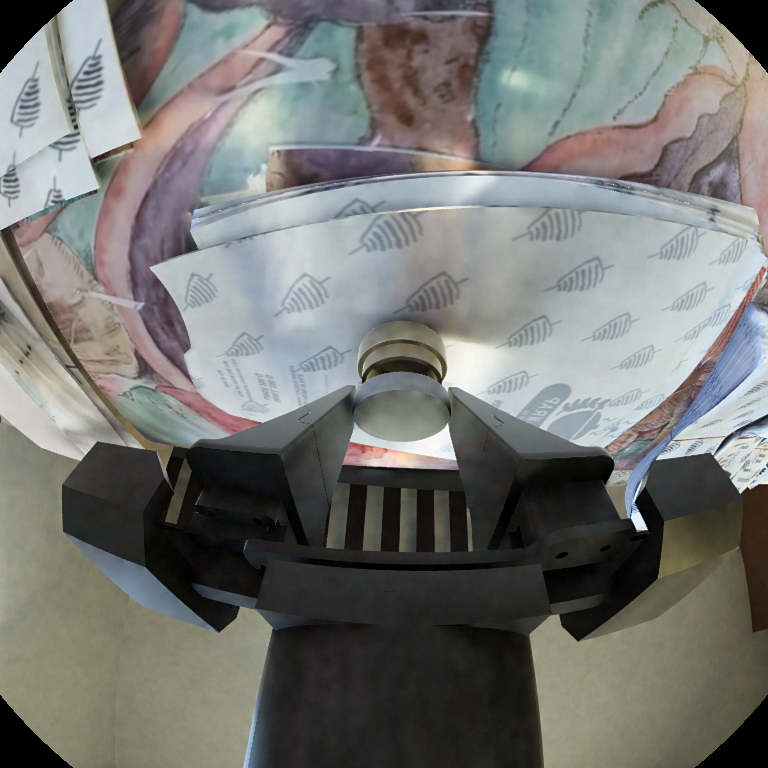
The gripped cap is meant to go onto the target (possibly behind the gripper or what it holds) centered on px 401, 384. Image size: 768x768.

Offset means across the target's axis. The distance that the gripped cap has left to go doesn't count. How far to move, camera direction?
2.9 mm toward the camera.

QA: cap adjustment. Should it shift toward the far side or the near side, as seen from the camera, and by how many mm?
Near side, 2.9 mm
